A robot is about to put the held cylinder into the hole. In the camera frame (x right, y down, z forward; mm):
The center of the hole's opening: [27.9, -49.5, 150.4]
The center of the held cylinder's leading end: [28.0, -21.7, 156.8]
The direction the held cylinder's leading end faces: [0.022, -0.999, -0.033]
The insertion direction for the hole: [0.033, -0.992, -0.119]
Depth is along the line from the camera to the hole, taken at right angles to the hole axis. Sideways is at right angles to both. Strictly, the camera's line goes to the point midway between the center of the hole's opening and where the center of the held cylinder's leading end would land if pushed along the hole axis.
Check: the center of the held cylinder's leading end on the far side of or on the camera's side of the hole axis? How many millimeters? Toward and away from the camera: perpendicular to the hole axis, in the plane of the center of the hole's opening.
3 mm to the far side
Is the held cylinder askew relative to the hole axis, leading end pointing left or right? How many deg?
1° left
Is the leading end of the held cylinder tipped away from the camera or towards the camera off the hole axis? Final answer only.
Away
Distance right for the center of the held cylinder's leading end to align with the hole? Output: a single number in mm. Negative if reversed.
0
